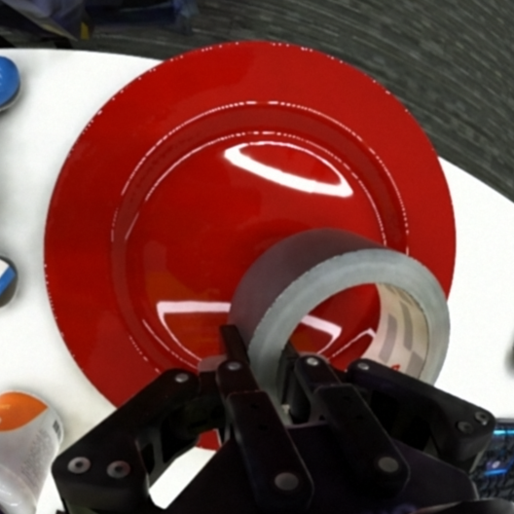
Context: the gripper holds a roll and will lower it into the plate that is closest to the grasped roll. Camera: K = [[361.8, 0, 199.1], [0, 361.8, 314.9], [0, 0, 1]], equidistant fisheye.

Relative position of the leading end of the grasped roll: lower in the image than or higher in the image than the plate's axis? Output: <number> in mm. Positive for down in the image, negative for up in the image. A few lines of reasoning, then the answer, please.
Leading end at (321, 322), plate at (273, 275)
Gap along the axis ≈ 20.7 mm
Pushed straight in, it lands at (308, 309)
Its miss has a component of 35.0 px down in the image
Scale that way ≈ 1.68 px/mm
Offset = 35.0 / 1.68 = 20.8 mm
Answer: +20.8
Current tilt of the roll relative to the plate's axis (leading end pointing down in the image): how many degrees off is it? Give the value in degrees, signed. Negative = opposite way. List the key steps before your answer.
Leading end at (321, 322)
30 mm back along its center line: (344, 347)
If it were straight, that would be at (343, 346)
The difference has a component of 1.2 px down in the image
At about 1.96 px/mm, that's 1.2 / 1.96 = 0.6 mm
Its tail end leans asin(0.6 / 30) = 1° that way, so its leading end points up in the image
Answer: -1
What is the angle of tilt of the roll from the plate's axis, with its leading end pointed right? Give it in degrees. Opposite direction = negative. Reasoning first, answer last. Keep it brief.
Leading end at (321, 322)
30 mm back along its center line: (344, 347)
If it were straight, that would be at (343, 346)
The difference has a component of 0.8 px right
At about 1.88 px/mm, that's 0.8 / 1.88 = 0.4 mm
Its tail end leans asin(0.4 / 30) = 1° that way, so its leading end points left
Answer: -1
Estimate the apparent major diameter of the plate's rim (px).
403 px
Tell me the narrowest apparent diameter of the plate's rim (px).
389 px
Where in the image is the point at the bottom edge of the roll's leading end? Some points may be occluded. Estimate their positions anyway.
(308, 401)
